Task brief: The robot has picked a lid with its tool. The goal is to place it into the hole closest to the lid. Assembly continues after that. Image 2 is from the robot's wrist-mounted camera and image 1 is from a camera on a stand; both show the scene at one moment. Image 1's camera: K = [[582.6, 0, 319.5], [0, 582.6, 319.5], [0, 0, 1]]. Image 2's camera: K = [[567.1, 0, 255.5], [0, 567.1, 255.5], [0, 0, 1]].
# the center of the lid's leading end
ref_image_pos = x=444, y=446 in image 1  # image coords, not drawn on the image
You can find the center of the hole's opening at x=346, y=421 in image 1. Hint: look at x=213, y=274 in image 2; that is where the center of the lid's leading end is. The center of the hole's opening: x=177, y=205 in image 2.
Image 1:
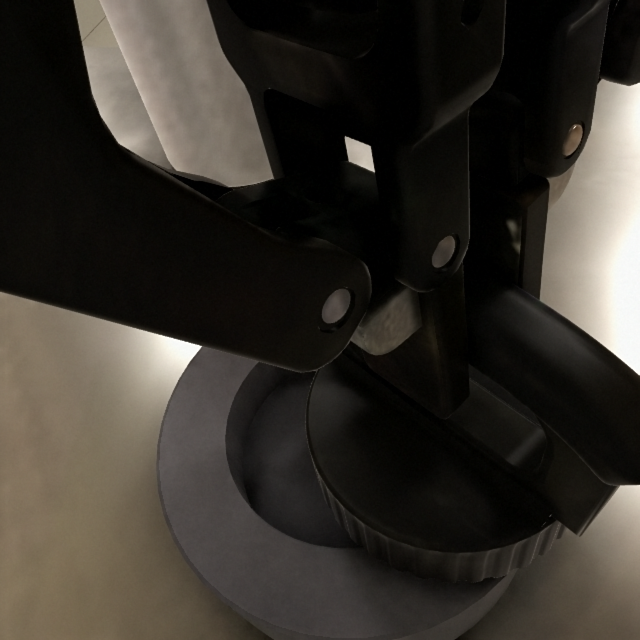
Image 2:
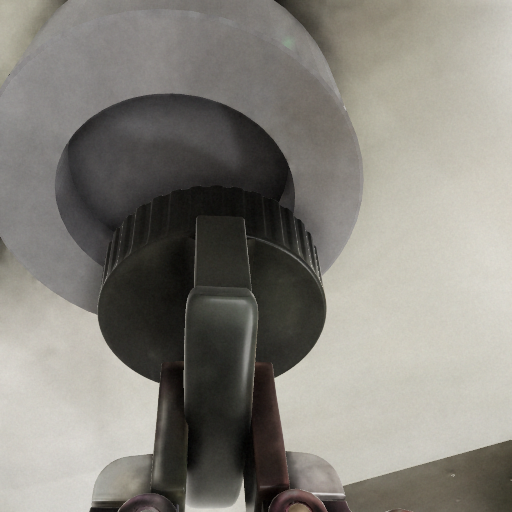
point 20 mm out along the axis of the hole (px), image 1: x=337, y=385
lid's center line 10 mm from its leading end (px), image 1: x=445, y=429
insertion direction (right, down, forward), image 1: [0.14, 0.59, 0.79]
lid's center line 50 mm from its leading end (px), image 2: x=215, y=401
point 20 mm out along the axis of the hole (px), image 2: x=173, y=247
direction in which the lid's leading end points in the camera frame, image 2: [-0.07, -0.63, 0.77]
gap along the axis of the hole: 1.9 mm
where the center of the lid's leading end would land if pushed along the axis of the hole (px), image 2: x=213, y=270
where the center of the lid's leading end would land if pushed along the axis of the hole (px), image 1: x=444, y=449
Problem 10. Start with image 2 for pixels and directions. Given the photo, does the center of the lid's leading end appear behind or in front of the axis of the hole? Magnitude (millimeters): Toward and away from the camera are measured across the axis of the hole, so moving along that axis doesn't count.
behind, 25.5 mm
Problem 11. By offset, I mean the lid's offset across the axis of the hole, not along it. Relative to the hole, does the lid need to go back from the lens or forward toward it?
Forward toward the lens, 25.5 mm.
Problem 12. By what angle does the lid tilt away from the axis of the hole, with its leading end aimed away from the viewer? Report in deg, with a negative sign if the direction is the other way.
1.1
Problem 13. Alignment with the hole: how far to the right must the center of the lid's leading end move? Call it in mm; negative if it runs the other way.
-11.8
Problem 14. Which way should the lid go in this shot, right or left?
It should go left.
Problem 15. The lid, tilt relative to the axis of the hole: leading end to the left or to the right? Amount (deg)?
left, 0.7 degrees
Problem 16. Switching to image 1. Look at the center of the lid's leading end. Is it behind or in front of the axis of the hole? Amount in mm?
in front, 10.7 mm
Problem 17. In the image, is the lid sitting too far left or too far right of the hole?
Right
